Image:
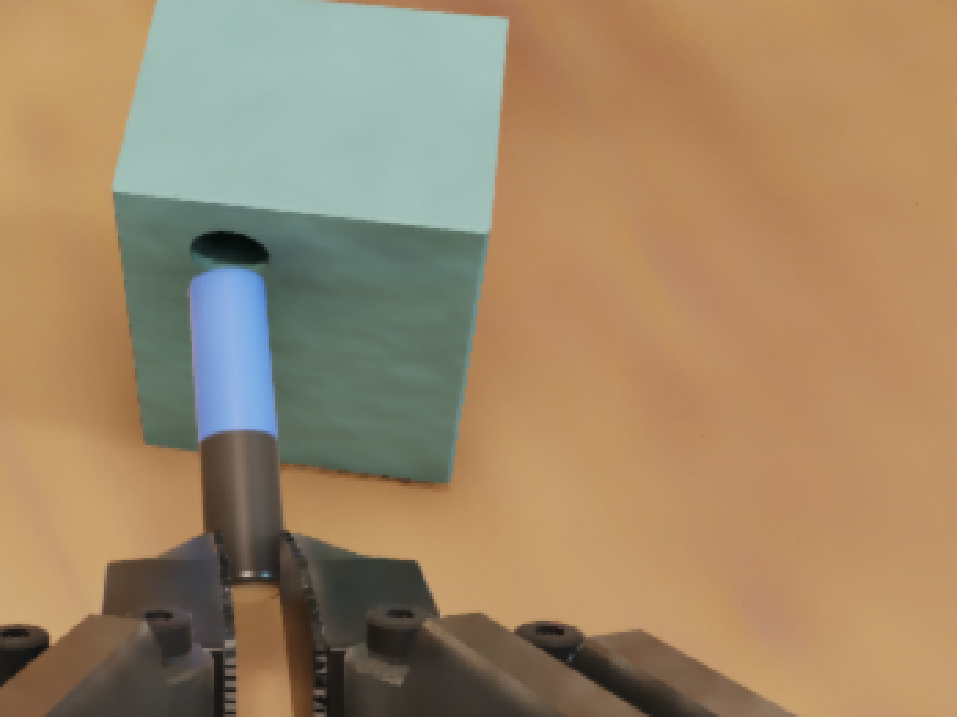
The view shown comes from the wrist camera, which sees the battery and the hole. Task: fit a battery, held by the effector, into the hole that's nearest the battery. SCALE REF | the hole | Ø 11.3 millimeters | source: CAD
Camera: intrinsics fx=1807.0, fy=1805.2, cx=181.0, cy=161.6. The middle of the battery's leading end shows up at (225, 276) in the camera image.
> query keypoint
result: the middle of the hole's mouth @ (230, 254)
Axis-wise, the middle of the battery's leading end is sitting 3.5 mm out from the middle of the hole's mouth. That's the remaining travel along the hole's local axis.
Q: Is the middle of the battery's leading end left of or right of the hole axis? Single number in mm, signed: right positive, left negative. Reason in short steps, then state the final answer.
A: Leading end at (225, 276), hole at (230, 254)
Gap along the axis ≈ 3.5 mm
Pushed straight in, it lands at (229, 256)
Its miss has a component of 0.1 px left
Scale that way ≈ 7.21 px/mm
Offset = 0.1 / 7.21 = 0.0 mm
Answer: 0.0

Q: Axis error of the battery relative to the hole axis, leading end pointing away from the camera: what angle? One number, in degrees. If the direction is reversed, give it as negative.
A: -6

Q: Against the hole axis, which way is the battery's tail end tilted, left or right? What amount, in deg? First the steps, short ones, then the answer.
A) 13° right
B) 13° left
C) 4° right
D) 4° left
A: Leading end at (225, 276)
30 mm back along its center line: (241, 484)
If it were straight, that would be at (189, 469)
The difference has a component of 53.5 px right
At about 7.79 px/mm, that's 53.5 / 7.79 = 6.9 mm
Its tail end leans asin(6.9 / 30) = 13° that way, so its leading end points left
Answer: A

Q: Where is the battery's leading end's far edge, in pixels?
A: (221, 292)

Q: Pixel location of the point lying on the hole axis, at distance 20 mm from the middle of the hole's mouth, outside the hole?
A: (206, 378)

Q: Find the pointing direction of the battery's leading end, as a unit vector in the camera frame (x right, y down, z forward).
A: [-0.05, -0.87, 0.49]

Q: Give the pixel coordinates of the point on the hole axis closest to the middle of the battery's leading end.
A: (226, 275)
